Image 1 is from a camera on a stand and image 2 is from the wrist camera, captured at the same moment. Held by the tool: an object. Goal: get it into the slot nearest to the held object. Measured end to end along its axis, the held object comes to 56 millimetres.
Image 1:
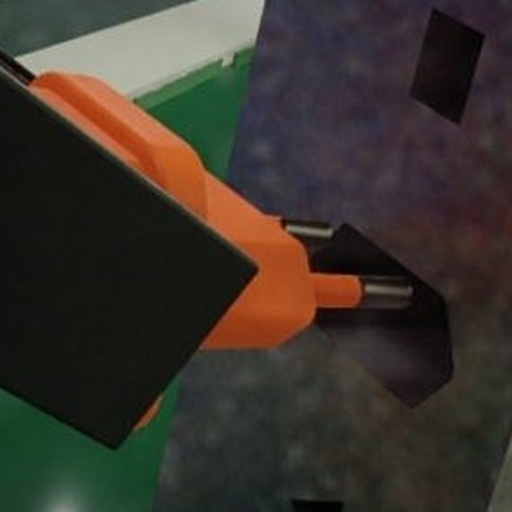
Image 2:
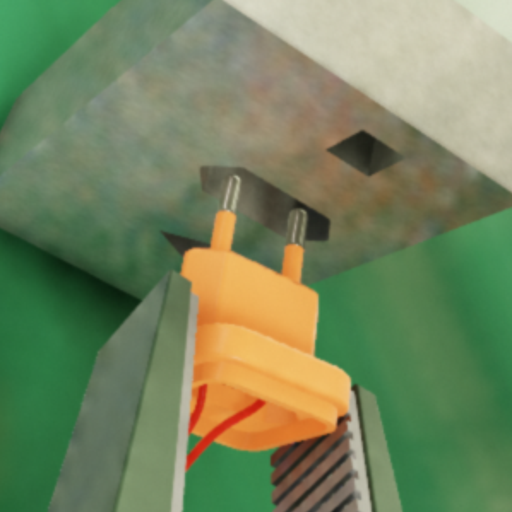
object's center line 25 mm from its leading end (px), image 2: (249, 306)
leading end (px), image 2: (266, 194)
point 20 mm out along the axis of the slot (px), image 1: (242, 313)
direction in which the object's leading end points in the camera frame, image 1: [0.72, -0.03, 0.69]
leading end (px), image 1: (365, 262)
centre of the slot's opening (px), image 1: (377, 313)
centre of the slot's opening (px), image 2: (265, 204)

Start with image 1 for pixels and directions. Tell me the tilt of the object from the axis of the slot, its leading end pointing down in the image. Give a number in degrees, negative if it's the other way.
1

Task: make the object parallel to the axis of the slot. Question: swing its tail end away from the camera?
yes

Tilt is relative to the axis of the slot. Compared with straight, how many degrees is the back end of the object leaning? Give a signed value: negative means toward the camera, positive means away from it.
-5°
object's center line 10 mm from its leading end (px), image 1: (304, 260)
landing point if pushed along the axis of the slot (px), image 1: (373, 262)

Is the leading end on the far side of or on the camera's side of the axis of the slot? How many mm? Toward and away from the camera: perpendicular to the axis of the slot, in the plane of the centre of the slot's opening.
0.9 mm to the far side

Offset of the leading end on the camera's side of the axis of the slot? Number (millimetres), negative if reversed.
-0.9

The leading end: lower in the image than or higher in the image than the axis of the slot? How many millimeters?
6.5 mm higher
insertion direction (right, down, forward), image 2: [0.22, -0.74, 0.64]
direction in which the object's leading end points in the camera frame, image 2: [0.13, -0.75, 0.64]
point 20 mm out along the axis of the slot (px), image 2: (244, 289)
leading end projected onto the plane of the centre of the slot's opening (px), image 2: (267, 189)
